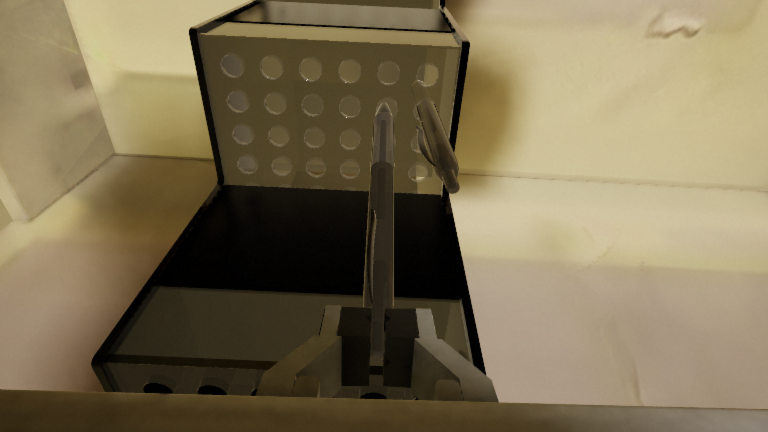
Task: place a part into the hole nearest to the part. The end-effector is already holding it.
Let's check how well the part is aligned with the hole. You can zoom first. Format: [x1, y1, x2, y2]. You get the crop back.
[330, 50, 430, 150]
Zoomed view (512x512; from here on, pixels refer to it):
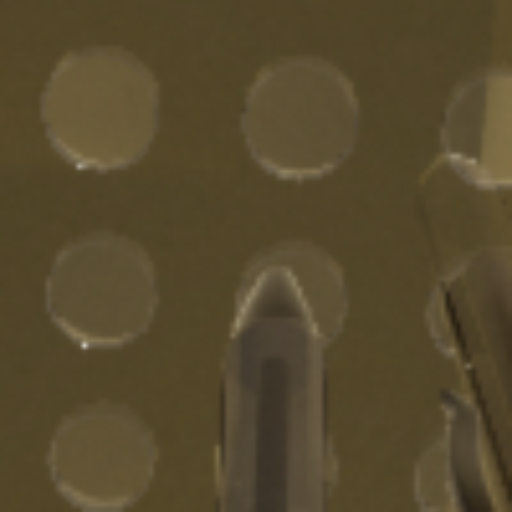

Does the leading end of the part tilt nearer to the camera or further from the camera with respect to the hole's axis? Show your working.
If it were straight, the part would be seen about 20° from end-on
It's seen about 31° from end-on
Its back end leans 31 - 20 = 11° further from the camera, so its leading end points nearer to the camera
=> nearer

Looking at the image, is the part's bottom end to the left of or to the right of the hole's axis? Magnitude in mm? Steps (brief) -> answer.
Leading end at (277, 276), hole at (291, 305)
Gap along the axis ≈ 2.6 mm
Pushed straight in, it lands at (277, 268)
Its miss has a component of 16.4 px to the left
Scale that way ≈ 9.4 px/mm
Offset = 16.4 / 9.4 = 1.7 mm
=> left, 1.7 mm

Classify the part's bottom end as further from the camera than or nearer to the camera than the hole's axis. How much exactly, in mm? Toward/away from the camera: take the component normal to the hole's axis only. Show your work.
Leading end at (277, 276), hole at (291, 305)
Gap along the axis ≈ 2.6 mm
Pushed straight in, it lands at (277, 268)
Its miss has a component of 35.9 px nearer to the camera
Scale that way ≈ 9.12 px/mm
Offset = 35.9 / 9.12 = 3.9 mm
=> nearer, 3.9 mm
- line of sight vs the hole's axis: 20 degrees
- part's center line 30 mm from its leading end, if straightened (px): (268, 388)
